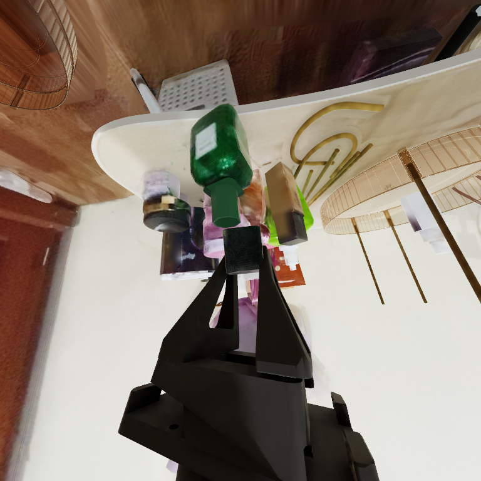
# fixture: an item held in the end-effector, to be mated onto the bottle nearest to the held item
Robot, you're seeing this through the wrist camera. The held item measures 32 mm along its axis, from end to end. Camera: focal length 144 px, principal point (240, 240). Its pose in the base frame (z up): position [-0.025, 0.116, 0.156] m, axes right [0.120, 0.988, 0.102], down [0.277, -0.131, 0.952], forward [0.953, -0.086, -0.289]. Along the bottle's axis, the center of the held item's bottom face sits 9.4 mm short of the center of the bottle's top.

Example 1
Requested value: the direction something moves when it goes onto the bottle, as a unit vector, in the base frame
[0.00, 0.00, -1.00]

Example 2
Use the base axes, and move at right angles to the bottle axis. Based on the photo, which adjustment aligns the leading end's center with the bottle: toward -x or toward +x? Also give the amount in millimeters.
-x, 5.6 mm

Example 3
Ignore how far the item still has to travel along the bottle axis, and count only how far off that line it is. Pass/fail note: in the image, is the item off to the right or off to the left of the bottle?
Off to the right

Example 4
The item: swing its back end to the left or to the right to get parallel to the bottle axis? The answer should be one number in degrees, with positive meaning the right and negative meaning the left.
+1

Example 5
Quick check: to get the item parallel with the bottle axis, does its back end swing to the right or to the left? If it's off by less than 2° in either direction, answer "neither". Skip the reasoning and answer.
neither

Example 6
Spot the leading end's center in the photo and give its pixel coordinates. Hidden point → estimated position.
(242, 233)

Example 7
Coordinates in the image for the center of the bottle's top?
(226, 222)

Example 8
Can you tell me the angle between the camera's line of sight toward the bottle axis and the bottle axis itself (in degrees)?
66°

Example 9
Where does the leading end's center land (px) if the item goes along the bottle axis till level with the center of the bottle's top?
(240, 223)

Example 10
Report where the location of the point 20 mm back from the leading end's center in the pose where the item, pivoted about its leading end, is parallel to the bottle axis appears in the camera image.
(244, 257)
